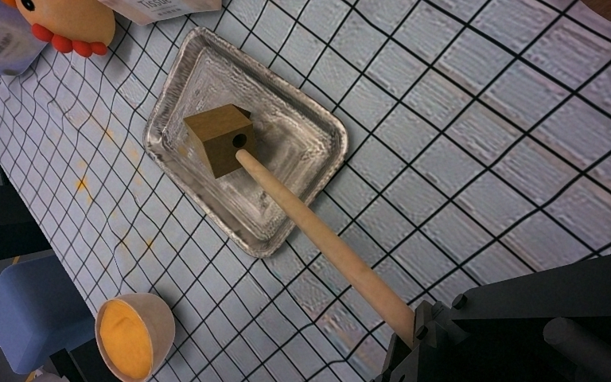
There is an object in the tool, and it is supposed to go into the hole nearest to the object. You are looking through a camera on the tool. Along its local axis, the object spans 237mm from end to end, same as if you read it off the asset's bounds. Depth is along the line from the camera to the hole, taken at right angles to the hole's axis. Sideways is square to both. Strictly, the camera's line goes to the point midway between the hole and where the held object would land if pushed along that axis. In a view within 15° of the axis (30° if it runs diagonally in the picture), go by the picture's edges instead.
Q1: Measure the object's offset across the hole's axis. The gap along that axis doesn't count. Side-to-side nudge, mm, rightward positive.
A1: 8.0 mm

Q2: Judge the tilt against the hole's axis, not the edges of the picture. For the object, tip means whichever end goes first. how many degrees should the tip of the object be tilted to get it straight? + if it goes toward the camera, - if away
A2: +6.6°

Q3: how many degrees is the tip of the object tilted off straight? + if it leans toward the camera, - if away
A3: -6.6°

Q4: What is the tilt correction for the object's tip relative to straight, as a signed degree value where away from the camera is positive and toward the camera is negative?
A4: -6.6°
